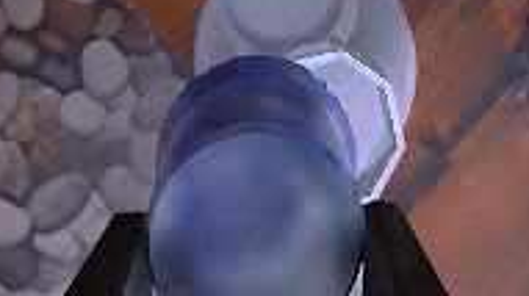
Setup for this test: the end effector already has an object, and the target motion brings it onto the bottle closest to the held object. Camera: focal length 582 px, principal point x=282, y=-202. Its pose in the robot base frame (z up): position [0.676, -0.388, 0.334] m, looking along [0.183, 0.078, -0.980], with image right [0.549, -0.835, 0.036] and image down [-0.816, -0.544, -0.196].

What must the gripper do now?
Tilt the object's back end 9 deg towards the camera, pivoting on its leading end. Move the object 13 mm right. Then slide it straight on.
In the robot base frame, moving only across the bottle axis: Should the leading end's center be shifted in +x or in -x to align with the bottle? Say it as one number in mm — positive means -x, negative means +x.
-8
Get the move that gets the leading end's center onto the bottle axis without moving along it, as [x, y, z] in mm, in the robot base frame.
[8.5, -9.7, 0.0]
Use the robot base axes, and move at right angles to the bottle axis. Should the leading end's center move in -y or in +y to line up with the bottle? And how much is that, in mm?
10 mm -y
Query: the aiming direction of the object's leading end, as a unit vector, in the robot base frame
[0.13, 0.08, -0.99]
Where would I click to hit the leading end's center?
x=256, y=155
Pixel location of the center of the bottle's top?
x=329, y=132
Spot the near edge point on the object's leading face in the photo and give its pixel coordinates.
x=242, y=56
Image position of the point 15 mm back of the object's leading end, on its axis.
x=255, y=215
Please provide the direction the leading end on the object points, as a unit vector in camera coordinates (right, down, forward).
[-0.03, 0.04, 1.00]
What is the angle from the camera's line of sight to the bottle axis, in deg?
20
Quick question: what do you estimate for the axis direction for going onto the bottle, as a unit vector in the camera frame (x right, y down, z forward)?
[-0.04, 0.20, 0.98]
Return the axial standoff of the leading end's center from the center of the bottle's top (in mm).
5
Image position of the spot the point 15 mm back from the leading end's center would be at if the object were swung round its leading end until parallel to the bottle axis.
x=256, y=197
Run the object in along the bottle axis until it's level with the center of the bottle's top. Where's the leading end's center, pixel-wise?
x=256, y=144
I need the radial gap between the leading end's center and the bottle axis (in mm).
13
